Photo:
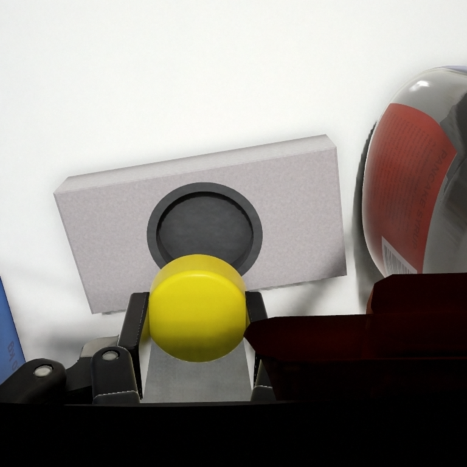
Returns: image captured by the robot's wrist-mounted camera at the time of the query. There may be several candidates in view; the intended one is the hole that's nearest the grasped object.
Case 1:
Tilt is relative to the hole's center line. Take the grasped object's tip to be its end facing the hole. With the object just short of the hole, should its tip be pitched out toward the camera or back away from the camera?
Out toward the camera
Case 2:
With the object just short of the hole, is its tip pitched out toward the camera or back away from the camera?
Back away from the camera
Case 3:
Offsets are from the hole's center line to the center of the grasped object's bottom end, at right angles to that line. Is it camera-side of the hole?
No.
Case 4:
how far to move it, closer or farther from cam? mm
closer, 14.1 mm
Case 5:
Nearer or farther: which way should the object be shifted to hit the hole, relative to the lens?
Nearer
